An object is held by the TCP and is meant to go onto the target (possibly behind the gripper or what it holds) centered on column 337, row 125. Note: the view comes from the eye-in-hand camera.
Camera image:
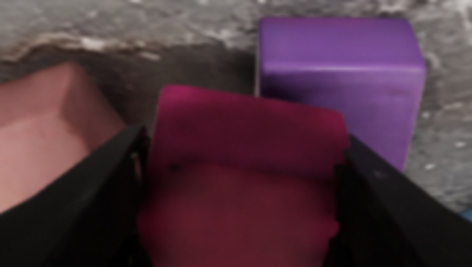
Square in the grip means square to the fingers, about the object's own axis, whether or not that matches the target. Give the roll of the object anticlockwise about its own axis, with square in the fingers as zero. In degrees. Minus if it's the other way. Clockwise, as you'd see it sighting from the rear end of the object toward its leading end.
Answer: -12
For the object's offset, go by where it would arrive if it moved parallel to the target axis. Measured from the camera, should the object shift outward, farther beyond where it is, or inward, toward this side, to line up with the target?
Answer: Outward
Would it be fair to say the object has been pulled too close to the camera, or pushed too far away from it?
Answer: pulled
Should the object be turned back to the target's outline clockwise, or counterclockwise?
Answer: counterclockwise
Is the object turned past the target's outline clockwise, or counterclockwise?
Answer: clockwise
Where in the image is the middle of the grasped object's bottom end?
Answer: [236, 158]
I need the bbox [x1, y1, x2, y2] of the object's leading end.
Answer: [138, 78, 345, 226]
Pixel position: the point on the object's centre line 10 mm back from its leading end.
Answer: [235, 208]
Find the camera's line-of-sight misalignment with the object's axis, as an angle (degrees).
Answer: 48
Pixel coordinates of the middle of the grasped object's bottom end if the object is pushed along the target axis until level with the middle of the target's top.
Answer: [236, 114]
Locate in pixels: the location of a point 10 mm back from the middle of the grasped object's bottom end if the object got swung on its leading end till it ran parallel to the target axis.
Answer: [235, 210]
